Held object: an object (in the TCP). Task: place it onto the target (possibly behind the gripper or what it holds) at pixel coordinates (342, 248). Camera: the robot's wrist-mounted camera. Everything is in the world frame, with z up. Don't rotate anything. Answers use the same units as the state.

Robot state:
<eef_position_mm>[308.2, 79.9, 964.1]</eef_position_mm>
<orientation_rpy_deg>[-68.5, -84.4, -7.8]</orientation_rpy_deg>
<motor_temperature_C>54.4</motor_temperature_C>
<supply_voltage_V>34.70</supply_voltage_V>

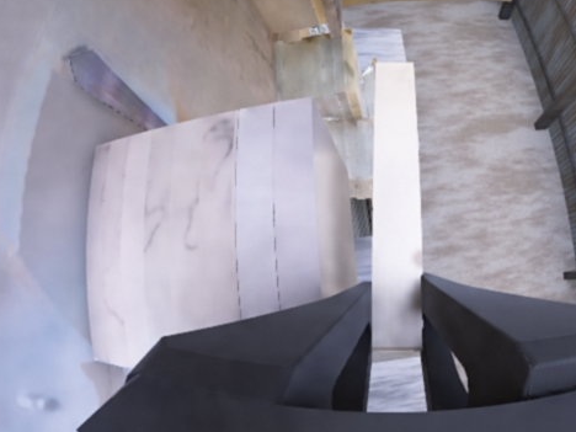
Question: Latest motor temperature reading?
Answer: 54.4 C
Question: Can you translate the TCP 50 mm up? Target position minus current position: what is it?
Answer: [0.0, 0.0, 50.0]
